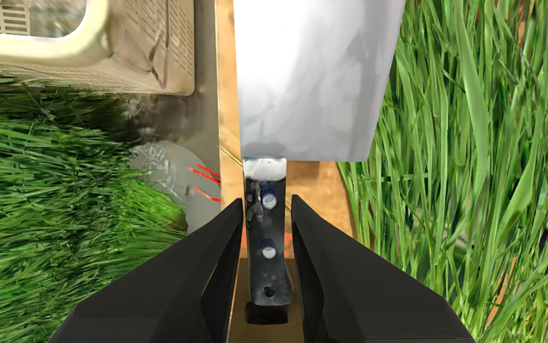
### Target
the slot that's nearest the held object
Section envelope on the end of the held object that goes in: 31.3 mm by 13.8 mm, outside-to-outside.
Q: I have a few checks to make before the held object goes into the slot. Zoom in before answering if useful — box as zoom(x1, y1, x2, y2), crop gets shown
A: zoom(170, 120, 380, 330)
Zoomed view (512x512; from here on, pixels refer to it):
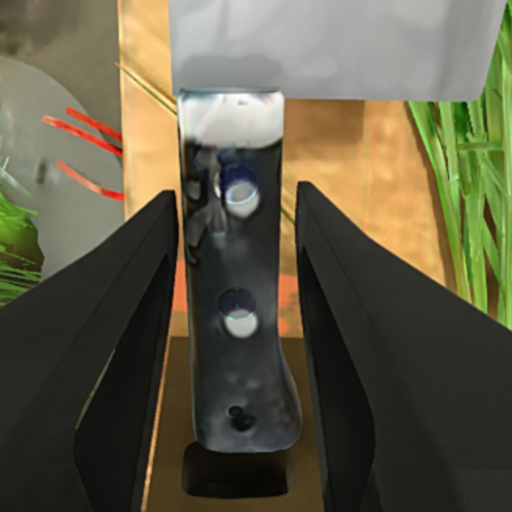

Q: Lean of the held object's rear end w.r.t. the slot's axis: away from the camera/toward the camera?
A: away

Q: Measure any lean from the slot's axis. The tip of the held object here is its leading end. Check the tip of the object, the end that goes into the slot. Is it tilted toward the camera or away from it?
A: Toward the camera

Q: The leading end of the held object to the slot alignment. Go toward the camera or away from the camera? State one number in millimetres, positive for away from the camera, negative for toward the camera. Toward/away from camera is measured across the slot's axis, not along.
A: -2.0
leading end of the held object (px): [239, 439]
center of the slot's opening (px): [237, 468]
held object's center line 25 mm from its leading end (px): [248, 372]
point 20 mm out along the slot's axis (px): [239, 433]
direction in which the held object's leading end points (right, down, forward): [-0.10, 0.94, 0.33]
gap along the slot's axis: 12.3 mm
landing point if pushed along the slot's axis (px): [238, 460]
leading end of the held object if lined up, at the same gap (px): [239, 447]
